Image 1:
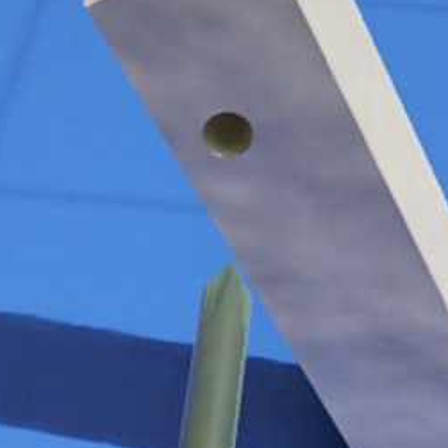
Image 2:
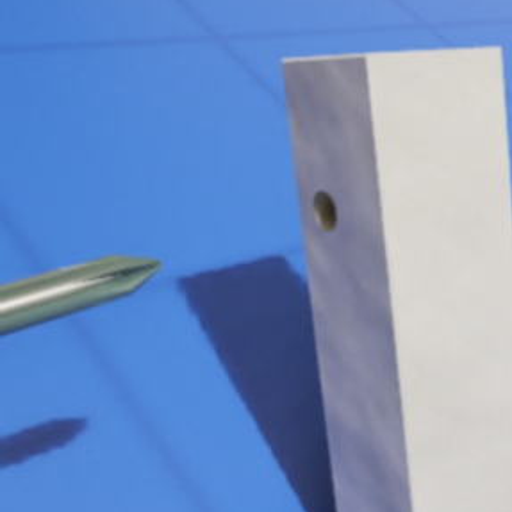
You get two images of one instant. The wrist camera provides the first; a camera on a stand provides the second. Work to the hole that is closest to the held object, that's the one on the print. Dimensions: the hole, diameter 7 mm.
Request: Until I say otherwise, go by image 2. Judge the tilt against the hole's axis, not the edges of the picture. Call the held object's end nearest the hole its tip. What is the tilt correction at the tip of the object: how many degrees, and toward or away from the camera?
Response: 4° away from the camera

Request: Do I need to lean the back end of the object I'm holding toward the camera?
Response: Yes.

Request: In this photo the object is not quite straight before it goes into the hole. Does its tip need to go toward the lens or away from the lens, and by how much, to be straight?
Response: Away from the lens, 4°

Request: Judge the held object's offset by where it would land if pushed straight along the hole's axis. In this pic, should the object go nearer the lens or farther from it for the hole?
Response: Farther

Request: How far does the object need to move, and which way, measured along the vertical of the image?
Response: 3 mm toward the top

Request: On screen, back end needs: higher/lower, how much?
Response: Higher, 5°
